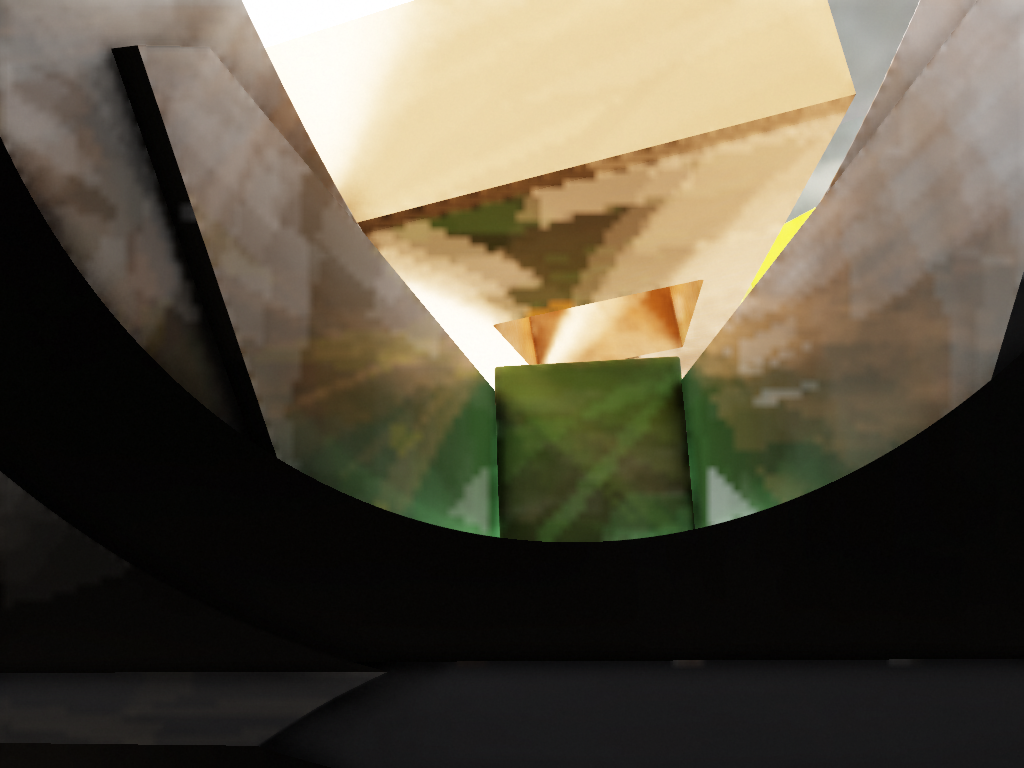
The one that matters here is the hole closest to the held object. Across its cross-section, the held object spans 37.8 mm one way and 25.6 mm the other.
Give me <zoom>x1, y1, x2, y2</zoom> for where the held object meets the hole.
<zoom>200, 140, 750, 690</zoom>
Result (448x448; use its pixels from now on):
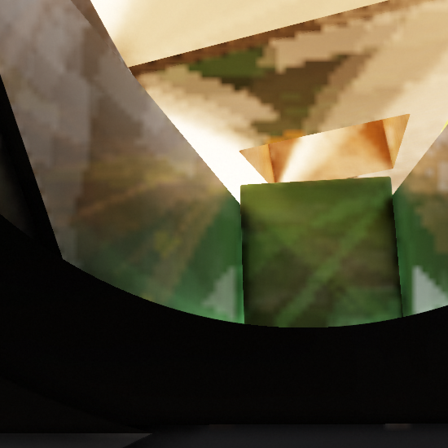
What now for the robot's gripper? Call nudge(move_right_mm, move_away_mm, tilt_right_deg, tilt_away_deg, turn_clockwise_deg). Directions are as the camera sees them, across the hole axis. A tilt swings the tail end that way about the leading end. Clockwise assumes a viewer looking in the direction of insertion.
nudge(4.7, 4.0, 7, 0, -6)
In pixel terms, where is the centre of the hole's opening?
x=328, y=161
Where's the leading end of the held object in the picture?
x=313, y=198
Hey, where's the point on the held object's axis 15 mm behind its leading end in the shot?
x=317, y=271
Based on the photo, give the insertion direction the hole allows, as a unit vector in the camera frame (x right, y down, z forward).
[-0.16, -0.97, 0.20]
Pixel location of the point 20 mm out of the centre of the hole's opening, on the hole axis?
x=346, y=252
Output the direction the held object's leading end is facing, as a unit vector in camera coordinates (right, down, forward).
[-0.04, -0.98, 0.17]
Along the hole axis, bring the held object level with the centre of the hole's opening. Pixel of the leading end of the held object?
x=306, y=160
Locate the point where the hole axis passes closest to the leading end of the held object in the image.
x=335, y=197
